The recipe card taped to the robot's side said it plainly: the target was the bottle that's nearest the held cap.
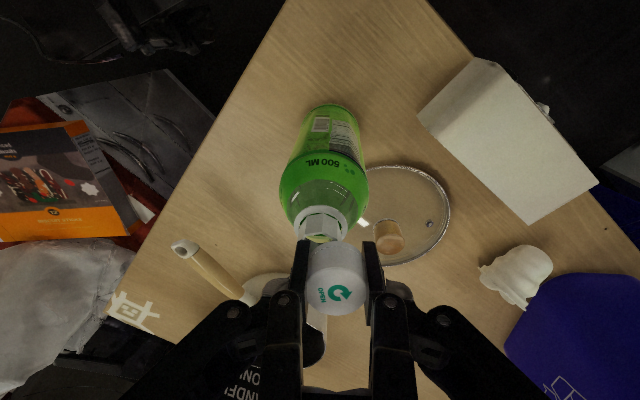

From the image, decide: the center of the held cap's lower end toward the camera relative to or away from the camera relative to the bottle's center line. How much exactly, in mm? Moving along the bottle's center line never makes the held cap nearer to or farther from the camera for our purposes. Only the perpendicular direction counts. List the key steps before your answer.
Leading end at (336, 264), bottle at (318, 249)
Gap along the axis ≈ 7.3 mm
Pushed straight on, it lands at (336, 254)
Its miss has a component of 4.0 px away from the camera
Scale that way ≈ 1.36 px/mm
Offset = 4.0 / 1.36 = 2.9 mm
Answer: away, 2.9 mm
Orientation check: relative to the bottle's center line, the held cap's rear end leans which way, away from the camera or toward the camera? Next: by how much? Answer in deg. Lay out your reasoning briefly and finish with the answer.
If it were straight, the held cap would be seen about 45° from end-on
It's seen about 39° from end-on
Its rear end leans 45 - 39 = 6° toward the camera, so its leading end points away from the camera
Answer: toward, 6°
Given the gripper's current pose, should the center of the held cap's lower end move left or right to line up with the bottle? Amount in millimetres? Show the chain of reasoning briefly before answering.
Leading end at (336, 264), bottle at (318, 249)
Gap along the axis ≈ 7.3 mm
Pushed straight on, it lands at (336, 254)
Its miss has a component of 17.7 px right
Scale that way ≈ 1.83 px/mm
Offset = 17.7 / 1.83 = 9.7 mm
Answer: left, 9.7 mm
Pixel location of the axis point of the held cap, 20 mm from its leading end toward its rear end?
(336, 292)
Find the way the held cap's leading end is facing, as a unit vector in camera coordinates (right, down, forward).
[0.06, -0.43, 0.90]
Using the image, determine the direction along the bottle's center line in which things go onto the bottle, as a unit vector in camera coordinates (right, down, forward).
[0.06, -0.53, 0.85]
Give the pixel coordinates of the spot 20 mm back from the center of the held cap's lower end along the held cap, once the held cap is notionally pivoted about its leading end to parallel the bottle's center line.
(335, 295)
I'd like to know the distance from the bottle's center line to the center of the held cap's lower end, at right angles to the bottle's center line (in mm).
10.1 mm
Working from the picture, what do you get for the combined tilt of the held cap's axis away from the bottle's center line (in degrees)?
6°
